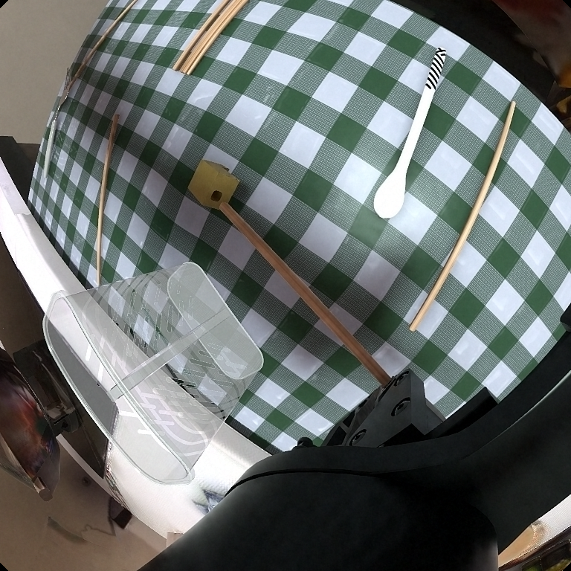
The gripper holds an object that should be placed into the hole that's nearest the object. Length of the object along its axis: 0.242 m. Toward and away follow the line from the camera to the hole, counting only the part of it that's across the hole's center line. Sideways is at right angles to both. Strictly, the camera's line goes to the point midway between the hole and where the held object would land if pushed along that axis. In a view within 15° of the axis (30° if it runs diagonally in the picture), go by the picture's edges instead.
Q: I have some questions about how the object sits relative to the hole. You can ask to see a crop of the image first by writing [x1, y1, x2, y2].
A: [160, 140, 260, 240]
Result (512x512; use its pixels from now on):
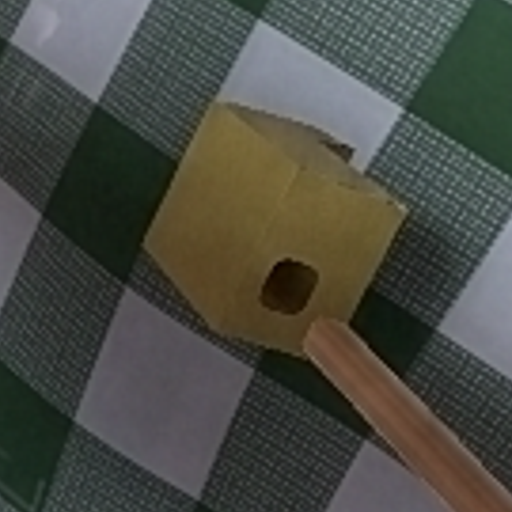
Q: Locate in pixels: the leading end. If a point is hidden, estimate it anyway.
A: [320, 332]
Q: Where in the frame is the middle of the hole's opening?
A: [289, 287]
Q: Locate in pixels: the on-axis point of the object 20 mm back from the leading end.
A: [394, 411]
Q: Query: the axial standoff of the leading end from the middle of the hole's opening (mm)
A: 20.8 mm
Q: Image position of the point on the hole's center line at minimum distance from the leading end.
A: [343, 341]
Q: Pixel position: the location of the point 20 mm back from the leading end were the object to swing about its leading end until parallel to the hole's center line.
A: [380, 394]
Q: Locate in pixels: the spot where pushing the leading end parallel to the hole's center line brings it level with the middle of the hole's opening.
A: [267, 278]
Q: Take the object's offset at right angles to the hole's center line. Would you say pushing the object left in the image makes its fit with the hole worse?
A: Yes
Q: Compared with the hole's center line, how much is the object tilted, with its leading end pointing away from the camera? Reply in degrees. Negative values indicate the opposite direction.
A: -12
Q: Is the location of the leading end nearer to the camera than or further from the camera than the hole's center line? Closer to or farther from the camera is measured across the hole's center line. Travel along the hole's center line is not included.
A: Nearer
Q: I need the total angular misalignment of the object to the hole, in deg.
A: 12°
